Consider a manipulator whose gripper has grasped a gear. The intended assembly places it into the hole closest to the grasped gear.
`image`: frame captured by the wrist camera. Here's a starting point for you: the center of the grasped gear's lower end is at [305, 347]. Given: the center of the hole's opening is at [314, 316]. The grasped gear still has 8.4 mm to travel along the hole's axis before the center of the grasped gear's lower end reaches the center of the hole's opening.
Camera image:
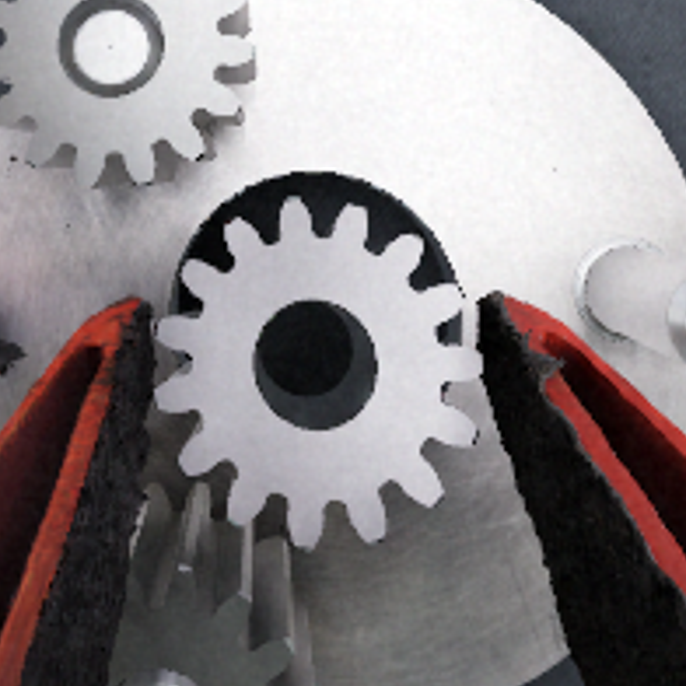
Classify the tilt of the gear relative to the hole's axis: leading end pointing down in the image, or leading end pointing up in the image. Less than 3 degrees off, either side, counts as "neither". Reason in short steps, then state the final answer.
Leading end at [305, 347]
20 mm back along its center line: [312, 359]
If it were straight, that would be at [315, 387]
The difference has a component of 27.6 px up in the image
At about 7.66 px/mm, that's 27.6 / 7.66 = 3.6 mm
Its back end leans asin(3.6 / 20) = 10° that way, so its leading end points down in the image
So: down

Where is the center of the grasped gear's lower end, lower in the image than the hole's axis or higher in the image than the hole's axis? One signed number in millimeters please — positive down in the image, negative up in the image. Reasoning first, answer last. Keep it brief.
Leading end at [305, 347], hole at [314, 316]
Gap along the axis ≈ 8.4 mm
Pushed straight in, it lands at [302, 334]
Its miss has a component of 17.4 px down in the image
Scale that way ≈ 5.81 px/mm
Offset = 17.4 / 5.81 = 3.0 mm
So: 3.0

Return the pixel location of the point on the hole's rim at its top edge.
[312, 171]

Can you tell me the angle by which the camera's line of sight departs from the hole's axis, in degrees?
13 degrees
